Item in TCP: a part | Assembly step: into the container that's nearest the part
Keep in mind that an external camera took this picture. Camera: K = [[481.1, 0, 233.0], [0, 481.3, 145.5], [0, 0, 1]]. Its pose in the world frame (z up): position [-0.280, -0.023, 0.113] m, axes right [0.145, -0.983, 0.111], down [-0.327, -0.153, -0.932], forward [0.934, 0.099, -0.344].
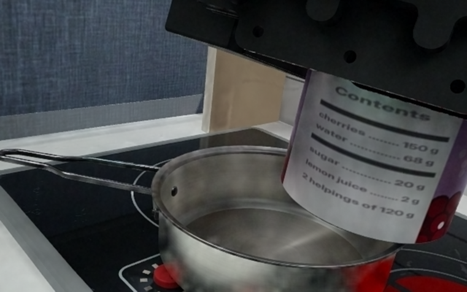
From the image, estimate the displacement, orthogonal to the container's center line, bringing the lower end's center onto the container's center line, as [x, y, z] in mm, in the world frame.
[-2.2, 30.8, 0.0]
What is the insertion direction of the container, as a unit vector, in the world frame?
[0.00, 0.00, -1.00]
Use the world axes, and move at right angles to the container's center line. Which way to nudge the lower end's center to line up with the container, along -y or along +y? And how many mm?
30.8 mm +y
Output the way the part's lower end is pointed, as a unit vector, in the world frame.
[0.02, 0.08, -1.00]
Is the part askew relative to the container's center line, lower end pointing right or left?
left
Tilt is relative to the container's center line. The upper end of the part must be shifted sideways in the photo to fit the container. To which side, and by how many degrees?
Left, 5°
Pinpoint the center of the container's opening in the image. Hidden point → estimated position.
x=280, y=191
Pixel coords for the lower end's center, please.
x=362, y=195
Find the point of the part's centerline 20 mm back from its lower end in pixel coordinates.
x=377, y=148
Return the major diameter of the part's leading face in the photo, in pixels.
175
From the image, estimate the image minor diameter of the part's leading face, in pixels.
68
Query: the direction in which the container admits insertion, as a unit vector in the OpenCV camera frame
[-0.11, 0.93, 0.34]
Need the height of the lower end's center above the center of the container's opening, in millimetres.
2.8
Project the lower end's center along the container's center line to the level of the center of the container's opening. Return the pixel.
x=360, y=202
